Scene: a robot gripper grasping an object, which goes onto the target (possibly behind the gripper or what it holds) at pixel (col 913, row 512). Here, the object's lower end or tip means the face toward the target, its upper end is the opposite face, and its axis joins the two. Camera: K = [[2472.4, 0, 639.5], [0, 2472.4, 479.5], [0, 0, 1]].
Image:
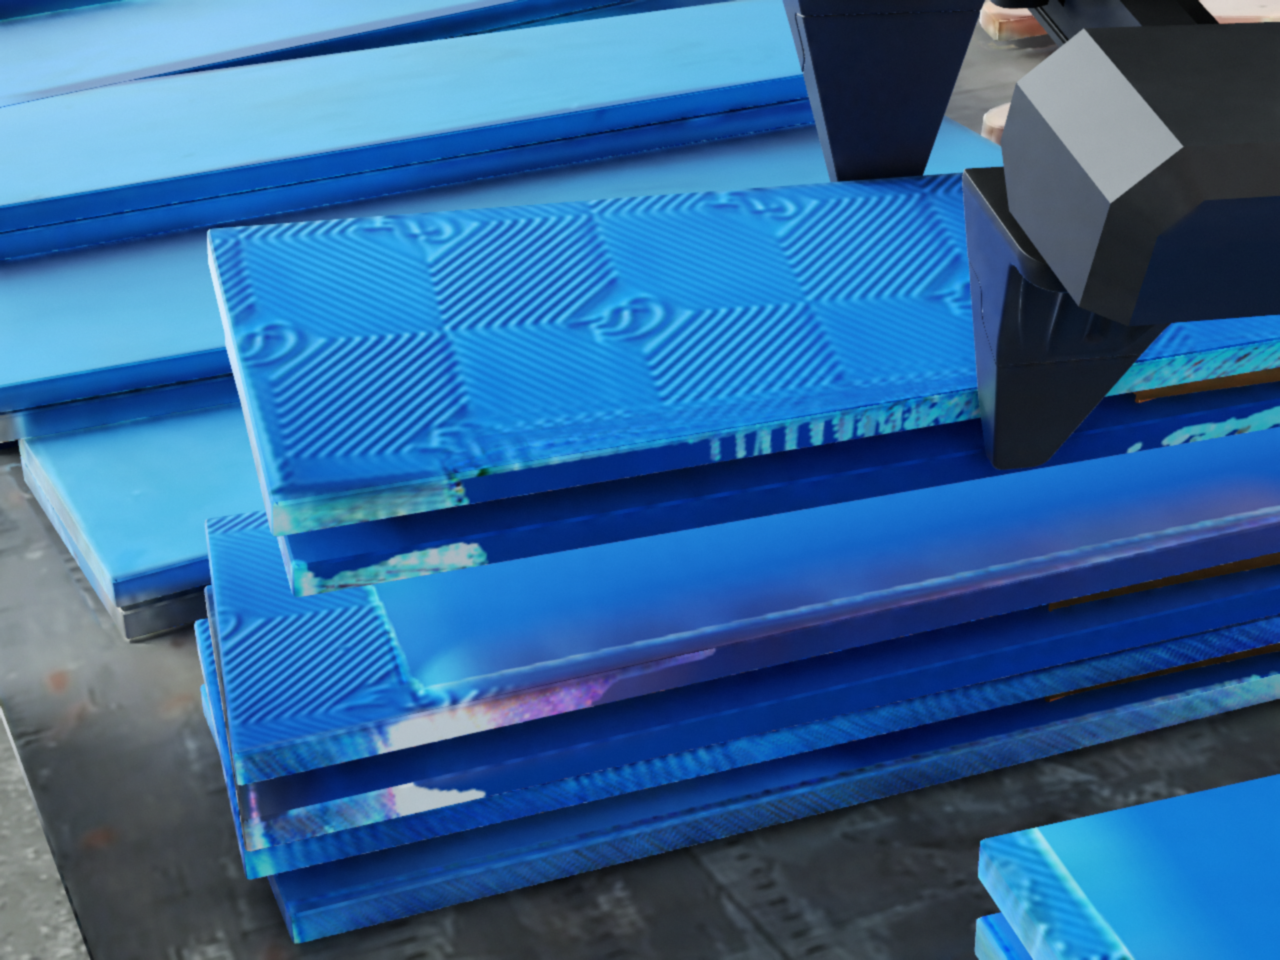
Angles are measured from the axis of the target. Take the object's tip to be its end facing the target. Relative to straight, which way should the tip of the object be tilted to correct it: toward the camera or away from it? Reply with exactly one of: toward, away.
toward
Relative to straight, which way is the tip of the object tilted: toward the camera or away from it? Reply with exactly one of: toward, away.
away
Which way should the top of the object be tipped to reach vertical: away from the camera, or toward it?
away
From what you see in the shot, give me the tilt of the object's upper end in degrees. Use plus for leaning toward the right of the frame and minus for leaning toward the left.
6°
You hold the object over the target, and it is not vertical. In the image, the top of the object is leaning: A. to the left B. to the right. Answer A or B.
B
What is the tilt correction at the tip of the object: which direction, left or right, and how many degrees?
Right, 6°
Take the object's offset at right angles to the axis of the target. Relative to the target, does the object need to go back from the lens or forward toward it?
Back from the lens, 1 mm.
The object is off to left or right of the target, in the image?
Right
